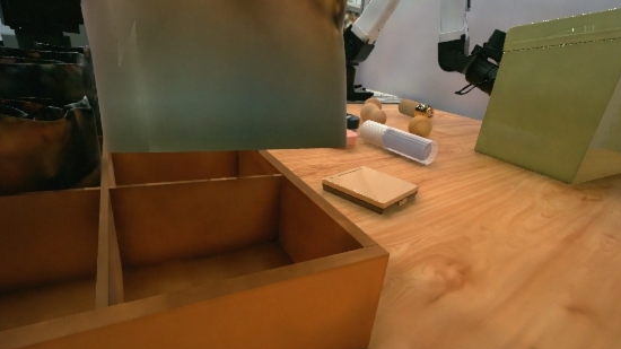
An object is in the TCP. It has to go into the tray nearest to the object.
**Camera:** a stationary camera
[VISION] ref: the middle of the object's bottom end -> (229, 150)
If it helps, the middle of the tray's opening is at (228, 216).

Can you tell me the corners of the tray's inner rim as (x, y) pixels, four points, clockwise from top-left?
(107, 187), (282, 174), (365, 249), (106, 309)
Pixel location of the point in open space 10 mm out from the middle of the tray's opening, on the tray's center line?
(228, 194)
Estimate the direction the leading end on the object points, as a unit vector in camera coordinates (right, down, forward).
[0.01, 0.98, 0.18]
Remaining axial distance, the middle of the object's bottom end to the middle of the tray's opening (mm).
28 mm
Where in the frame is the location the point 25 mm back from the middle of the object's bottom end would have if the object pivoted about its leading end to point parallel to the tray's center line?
(229, 80)
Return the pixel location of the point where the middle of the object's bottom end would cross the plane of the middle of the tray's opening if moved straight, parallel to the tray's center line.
(229, 216)
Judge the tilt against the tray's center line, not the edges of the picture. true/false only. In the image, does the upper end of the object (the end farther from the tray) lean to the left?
true
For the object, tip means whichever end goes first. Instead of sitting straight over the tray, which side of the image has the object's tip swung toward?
Right
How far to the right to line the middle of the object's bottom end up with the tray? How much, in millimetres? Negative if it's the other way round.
0
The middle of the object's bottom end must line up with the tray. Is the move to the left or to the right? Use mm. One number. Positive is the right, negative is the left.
0
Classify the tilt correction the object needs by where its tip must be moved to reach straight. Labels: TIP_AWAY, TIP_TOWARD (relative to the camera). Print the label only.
TIP_AWAY
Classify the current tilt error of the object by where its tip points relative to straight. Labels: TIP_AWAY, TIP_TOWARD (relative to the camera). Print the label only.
TIP_TOWARD
